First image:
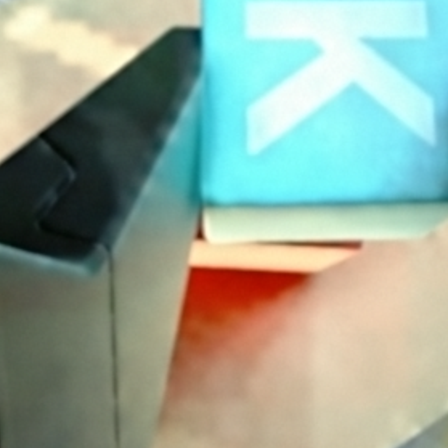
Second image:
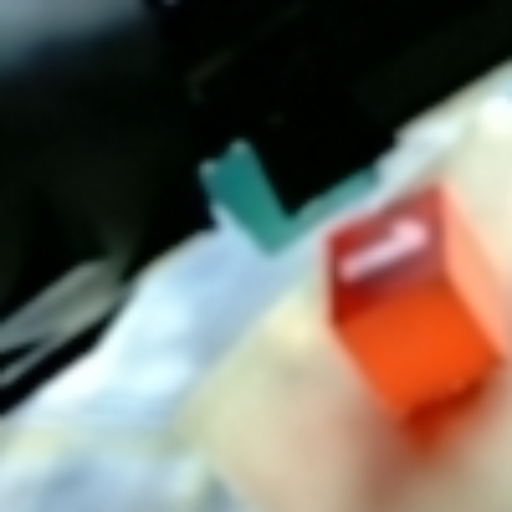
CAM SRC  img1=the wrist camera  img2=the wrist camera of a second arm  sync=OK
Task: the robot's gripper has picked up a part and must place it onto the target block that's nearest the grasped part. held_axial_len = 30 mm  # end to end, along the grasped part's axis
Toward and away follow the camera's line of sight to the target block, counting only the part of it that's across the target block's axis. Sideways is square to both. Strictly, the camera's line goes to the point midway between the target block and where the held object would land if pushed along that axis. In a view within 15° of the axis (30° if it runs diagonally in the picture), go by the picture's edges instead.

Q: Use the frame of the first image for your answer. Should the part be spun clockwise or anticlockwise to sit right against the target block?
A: clockwise

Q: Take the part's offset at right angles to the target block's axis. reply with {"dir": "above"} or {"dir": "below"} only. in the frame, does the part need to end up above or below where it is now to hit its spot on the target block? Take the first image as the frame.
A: {"dir": "above"}

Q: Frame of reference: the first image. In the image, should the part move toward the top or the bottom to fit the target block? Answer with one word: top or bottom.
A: top
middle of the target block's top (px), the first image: (278, 154)
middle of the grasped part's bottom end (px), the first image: (311, 132)
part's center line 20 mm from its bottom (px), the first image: (327, 92)
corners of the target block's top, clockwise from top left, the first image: (192, 61), (364, 76), (366, 250), (182, 241)
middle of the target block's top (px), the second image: (383, 251)
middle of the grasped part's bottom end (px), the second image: (320, 174)
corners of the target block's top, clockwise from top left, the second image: (321, 232), (441, 176), (449, 272), (324, 330)
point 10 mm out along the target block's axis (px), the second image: (362, 219)
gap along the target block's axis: 27.2 mm
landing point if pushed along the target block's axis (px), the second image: (379, 264)
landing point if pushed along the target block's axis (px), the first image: (270, 174)
